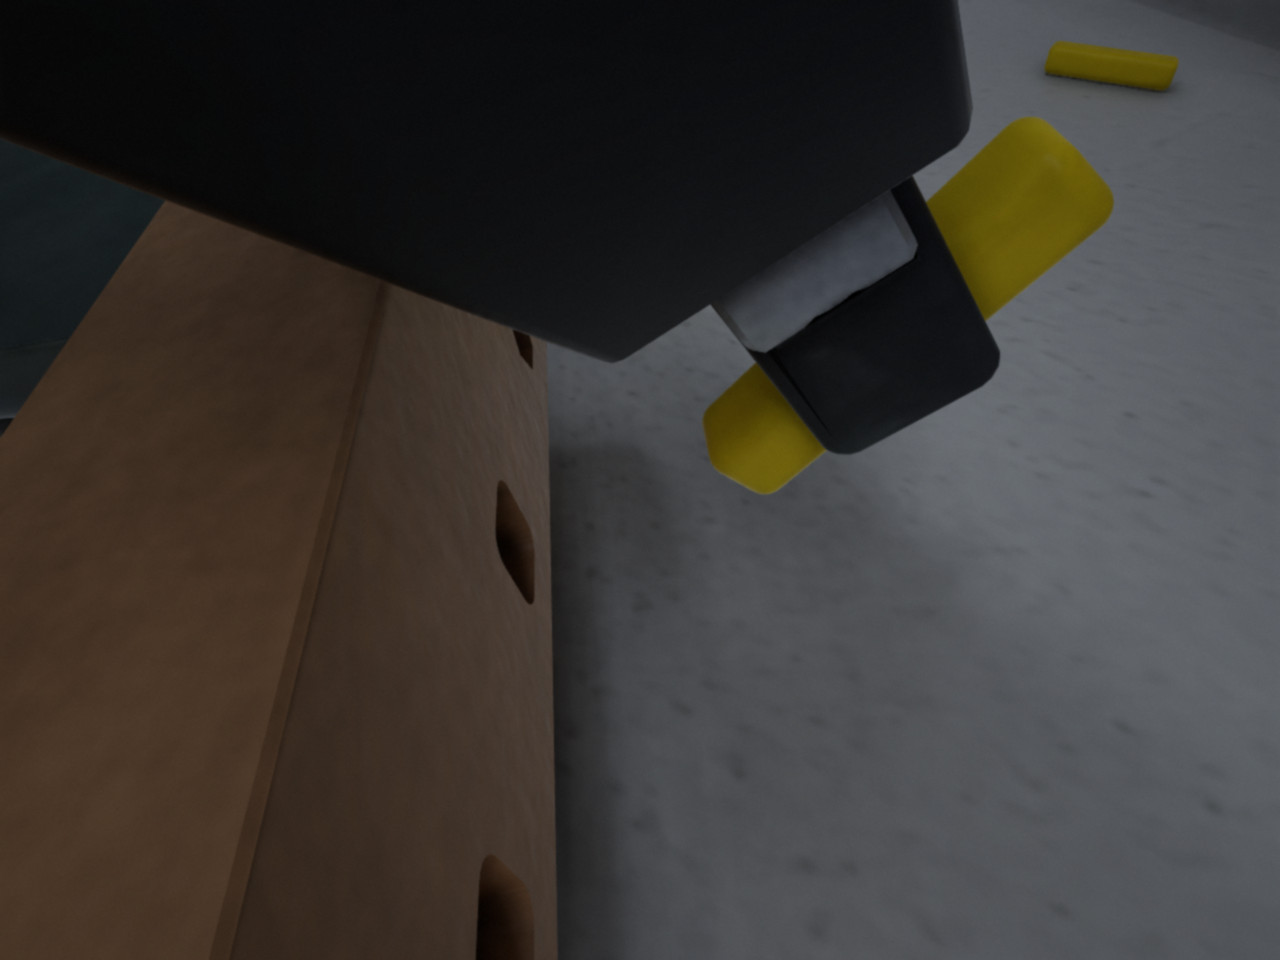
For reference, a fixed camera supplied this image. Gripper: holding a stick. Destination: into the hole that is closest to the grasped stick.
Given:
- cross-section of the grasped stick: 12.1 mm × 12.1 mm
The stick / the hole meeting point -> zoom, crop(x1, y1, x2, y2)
crop(460, 320, 870, 730)
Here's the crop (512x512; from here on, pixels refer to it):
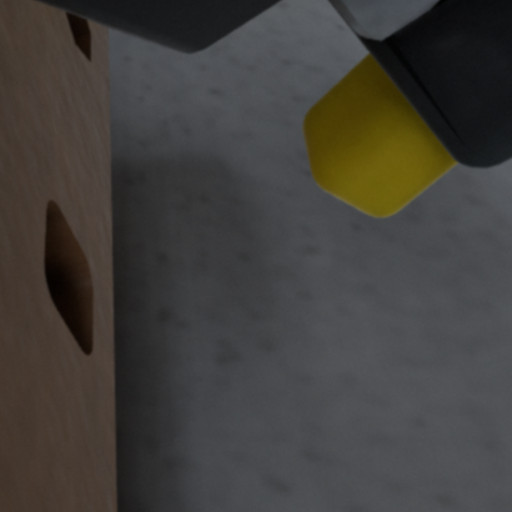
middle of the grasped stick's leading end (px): (336, 175)
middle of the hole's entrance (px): (70, 277)
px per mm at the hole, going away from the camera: 2.6
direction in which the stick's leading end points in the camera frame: [-0.63, 0.59, 0.51]
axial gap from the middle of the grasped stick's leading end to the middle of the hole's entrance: 31 mm
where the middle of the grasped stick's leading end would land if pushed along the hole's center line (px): (70, 242)
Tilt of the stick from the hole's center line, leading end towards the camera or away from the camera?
away
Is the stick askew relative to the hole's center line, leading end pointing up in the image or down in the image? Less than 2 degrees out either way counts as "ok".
down
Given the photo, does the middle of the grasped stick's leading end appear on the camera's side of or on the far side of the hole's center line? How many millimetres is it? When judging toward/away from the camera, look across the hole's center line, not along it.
far side, 3 mm
